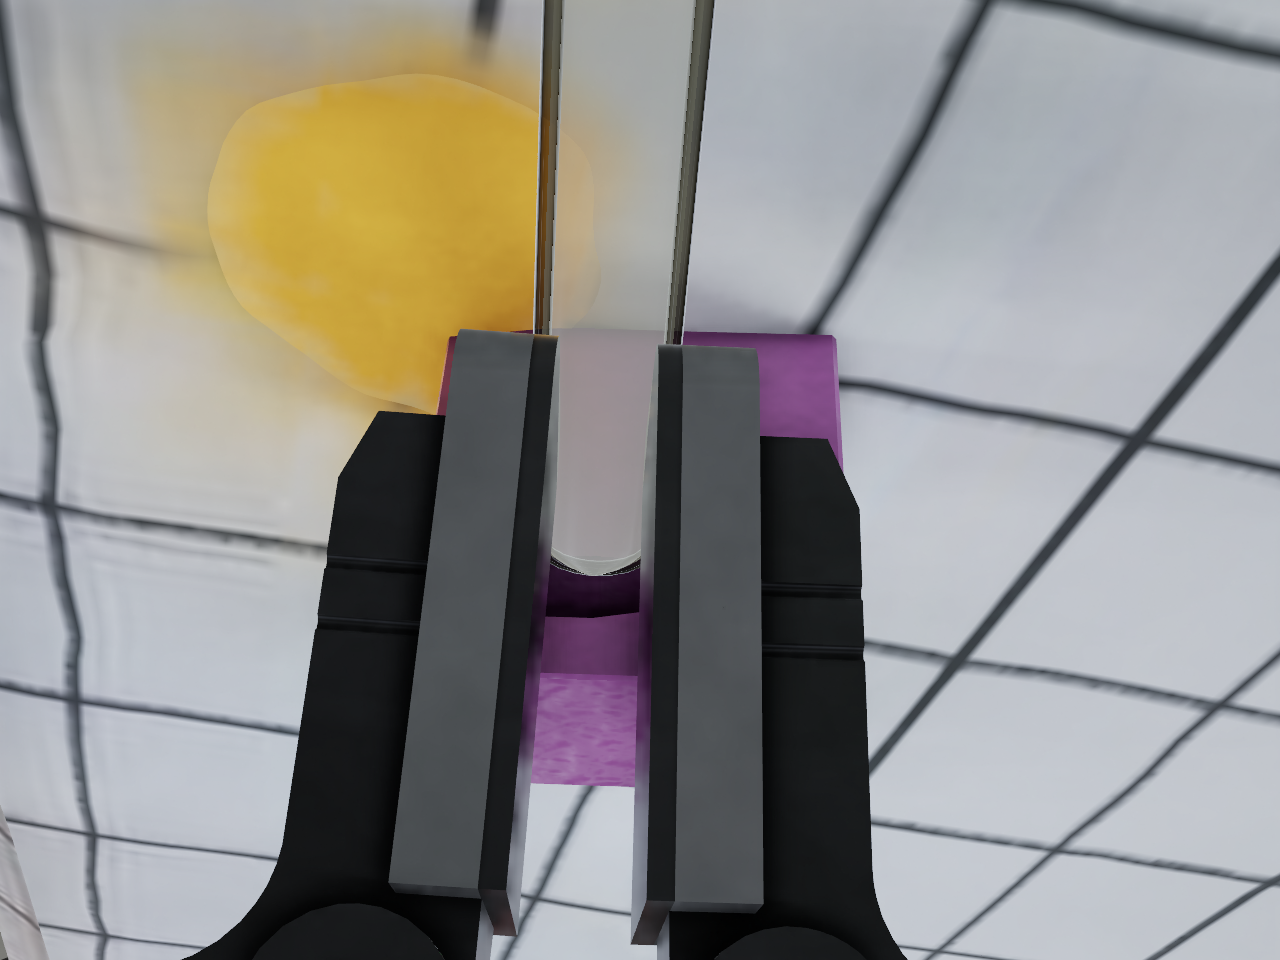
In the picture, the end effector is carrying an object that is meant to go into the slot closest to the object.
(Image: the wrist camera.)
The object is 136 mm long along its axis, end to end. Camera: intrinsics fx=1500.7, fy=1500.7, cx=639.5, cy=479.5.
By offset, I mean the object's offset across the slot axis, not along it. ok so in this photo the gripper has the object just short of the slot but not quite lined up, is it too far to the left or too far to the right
too far to the right
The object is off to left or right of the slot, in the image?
Right
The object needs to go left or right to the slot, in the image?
Left
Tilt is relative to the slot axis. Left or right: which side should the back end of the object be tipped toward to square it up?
Left
